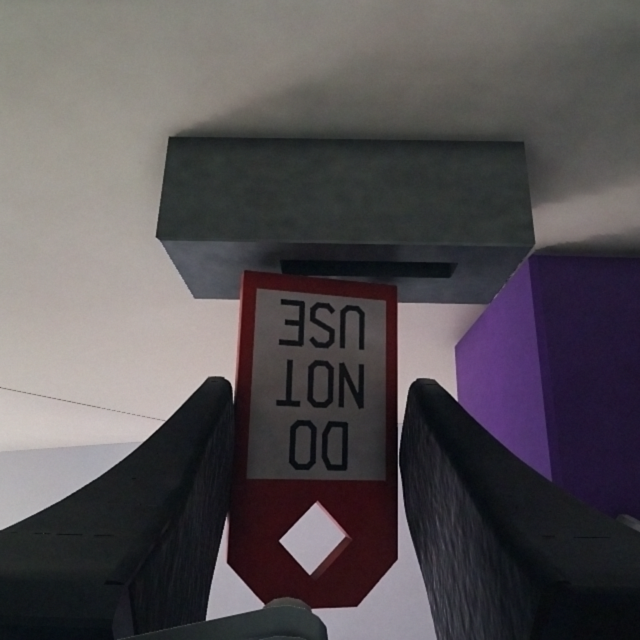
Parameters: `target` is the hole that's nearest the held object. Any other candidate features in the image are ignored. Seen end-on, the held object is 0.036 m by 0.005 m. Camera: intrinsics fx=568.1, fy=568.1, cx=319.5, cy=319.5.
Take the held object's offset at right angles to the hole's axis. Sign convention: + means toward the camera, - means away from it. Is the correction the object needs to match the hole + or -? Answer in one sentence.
The correction is +.
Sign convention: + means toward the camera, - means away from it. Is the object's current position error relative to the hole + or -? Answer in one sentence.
The error is -.
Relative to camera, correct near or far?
Near
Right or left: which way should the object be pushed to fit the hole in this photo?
It should be pushed to the right.
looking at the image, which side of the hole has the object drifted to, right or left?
left
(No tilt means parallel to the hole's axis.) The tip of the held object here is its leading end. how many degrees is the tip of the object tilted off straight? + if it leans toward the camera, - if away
+7°
